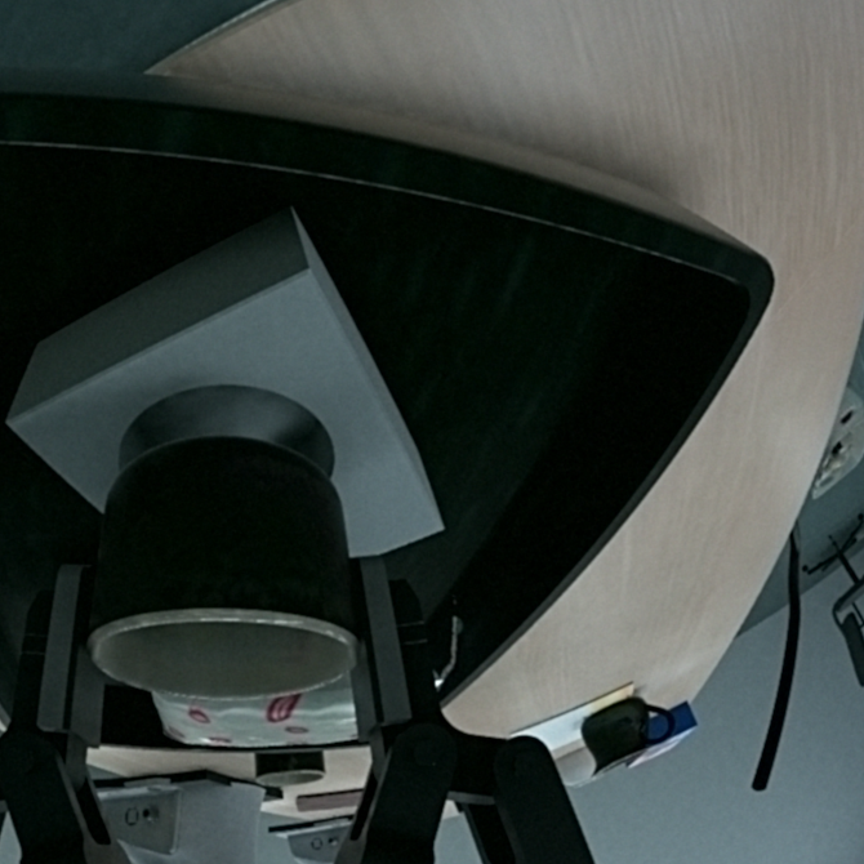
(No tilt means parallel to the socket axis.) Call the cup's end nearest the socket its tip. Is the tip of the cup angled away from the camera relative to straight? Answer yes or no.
no
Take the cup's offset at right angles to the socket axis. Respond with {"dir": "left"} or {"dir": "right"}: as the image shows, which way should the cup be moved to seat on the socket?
{"dir": "right"}
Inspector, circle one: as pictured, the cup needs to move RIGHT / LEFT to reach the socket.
Right
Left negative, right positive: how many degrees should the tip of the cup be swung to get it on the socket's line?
-1.6°
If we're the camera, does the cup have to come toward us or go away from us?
away from us
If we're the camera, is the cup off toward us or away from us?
toward us
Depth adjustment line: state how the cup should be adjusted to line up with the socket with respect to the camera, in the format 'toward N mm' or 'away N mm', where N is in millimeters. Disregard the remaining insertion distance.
away 2.9 mm
